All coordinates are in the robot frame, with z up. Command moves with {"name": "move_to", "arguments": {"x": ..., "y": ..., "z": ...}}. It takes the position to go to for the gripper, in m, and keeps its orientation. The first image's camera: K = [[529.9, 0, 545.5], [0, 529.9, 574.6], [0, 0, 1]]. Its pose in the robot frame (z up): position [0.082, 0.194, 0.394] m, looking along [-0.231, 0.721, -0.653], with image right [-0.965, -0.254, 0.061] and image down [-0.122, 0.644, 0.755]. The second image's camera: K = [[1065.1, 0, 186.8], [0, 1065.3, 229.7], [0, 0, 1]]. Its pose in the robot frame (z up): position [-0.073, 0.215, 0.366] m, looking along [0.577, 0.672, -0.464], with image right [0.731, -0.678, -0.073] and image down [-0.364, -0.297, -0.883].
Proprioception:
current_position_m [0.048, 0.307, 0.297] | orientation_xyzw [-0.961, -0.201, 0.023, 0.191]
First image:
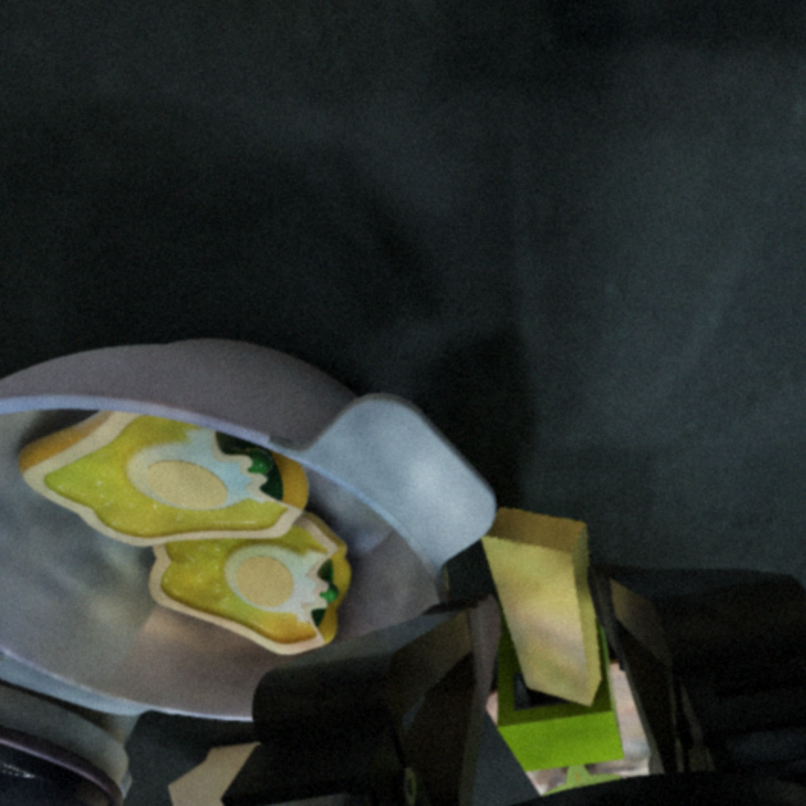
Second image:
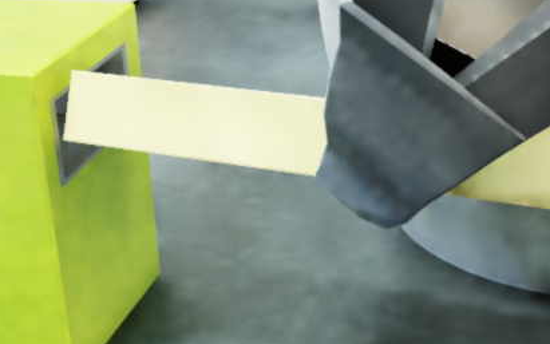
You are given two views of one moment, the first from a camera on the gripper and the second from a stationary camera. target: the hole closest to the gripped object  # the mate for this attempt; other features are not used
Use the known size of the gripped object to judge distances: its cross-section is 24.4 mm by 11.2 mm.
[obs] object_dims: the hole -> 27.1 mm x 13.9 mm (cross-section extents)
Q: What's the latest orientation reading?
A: [-0.961, -0.201, 0.023, 0.191]
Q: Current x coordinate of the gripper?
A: 0.048 m
